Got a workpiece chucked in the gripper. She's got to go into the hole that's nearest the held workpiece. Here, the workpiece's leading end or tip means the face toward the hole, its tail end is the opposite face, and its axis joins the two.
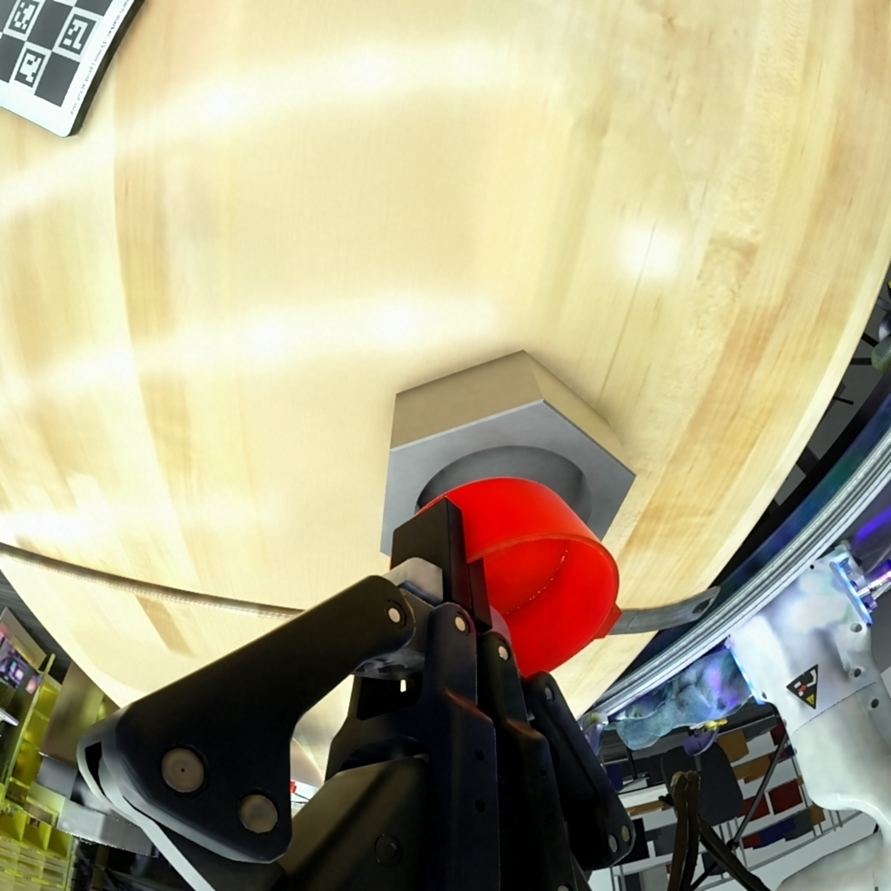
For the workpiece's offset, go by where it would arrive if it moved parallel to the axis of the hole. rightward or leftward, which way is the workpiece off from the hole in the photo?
leftward
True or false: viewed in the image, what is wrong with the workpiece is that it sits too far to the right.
False
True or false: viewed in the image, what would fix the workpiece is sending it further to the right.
True
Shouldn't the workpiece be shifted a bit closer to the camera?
No
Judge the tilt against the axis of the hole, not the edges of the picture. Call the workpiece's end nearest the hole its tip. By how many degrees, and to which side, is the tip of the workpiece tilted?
14° to the left
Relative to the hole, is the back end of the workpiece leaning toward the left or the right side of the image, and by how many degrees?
Toward the right side, 14 degrees
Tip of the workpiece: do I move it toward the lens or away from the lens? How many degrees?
Toward the lens, 7°
